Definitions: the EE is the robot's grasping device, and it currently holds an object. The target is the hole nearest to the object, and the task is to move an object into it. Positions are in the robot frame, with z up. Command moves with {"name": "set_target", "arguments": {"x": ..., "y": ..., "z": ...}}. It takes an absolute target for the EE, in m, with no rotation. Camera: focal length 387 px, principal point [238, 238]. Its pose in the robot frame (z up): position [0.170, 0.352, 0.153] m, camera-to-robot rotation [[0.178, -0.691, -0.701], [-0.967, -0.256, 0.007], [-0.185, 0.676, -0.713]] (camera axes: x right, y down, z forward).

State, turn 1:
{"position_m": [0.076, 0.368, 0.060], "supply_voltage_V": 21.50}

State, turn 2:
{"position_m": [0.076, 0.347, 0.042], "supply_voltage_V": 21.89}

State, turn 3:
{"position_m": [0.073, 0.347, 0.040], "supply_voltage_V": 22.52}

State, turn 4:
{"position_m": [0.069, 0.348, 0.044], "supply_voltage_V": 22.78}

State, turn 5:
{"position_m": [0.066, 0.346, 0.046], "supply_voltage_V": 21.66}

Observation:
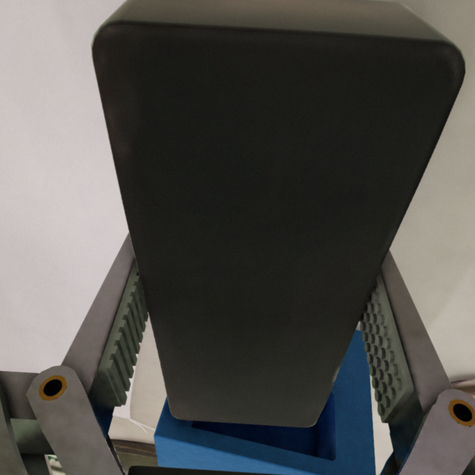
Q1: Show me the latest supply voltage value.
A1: 21.66 V
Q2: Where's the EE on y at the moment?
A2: 0.346
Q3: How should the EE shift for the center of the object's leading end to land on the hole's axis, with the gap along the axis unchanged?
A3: {"name": "set_target", "arguments": {"x": 0.067, "y": 0.334, "z": 0.049}}
